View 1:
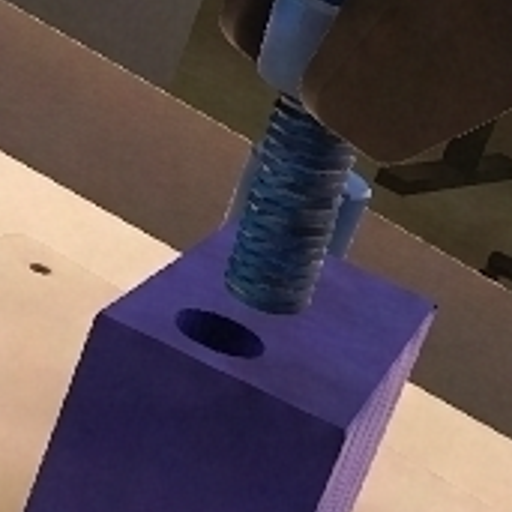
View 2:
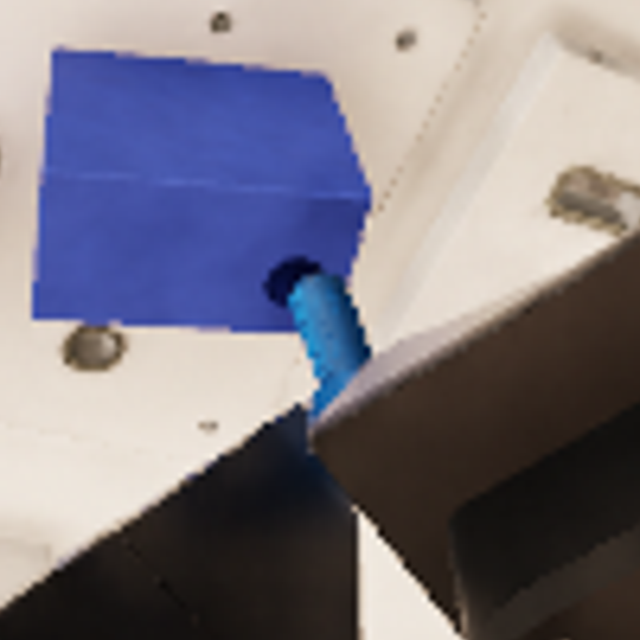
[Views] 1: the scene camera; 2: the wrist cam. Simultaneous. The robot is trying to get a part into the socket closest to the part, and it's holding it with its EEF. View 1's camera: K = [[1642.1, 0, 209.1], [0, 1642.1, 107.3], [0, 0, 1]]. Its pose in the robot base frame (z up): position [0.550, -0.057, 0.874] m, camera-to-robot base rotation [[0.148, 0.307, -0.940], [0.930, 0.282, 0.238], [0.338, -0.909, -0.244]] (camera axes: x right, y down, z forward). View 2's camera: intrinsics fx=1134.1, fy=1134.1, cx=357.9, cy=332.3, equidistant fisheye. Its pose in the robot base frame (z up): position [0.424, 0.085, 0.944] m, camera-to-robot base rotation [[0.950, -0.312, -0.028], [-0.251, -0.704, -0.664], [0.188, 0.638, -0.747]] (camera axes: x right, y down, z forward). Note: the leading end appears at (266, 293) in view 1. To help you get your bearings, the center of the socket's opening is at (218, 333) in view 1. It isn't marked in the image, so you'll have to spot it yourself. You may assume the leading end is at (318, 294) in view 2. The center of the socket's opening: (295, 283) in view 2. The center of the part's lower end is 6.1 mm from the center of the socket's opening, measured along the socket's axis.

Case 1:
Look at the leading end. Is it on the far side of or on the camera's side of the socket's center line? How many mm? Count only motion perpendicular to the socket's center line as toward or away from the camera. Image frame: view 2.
2.2 mm to the camera's side

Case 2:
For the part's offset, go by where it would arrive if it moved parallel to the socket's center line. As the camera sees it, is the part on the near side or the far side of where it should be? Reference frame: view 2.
the near side

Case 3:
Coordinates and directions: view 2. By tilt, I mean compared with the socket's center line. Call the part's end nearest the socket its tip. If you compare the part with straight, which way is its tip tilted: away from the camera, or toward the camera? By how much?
Toward the camera, 6 degrees

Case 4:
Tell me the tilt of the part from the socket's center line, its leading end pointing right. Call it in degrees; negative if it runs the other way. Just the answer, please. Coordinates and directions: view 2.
-3

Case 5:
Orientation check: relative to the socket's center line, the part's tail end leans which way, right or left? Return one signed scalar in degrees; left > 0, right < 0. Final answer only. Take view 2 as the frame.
-3

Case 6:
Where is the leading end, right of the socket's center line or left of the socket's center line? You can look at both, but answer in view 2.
right
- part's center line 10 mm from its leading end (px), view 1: (295, 193)
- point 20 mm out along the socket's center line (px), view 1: (294, 137)
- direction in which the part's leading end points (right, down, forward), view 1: [-0.25, 0.92, 0.31]
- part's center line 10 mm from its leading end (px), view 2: (336, 345)
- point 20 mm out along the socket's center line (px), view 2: (318, 378)
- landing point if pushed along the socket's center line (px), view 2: (311, 267)
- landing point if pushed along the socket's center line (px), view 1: (243, 352)

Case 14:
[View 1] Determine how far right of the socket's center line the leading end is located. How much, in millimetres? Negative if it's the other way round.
2.7

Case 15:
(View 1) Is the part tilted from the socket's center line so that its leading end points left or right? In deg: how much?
5° right

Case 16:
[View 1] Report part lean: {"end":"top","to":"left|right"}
{"end":"top","to":"left"}
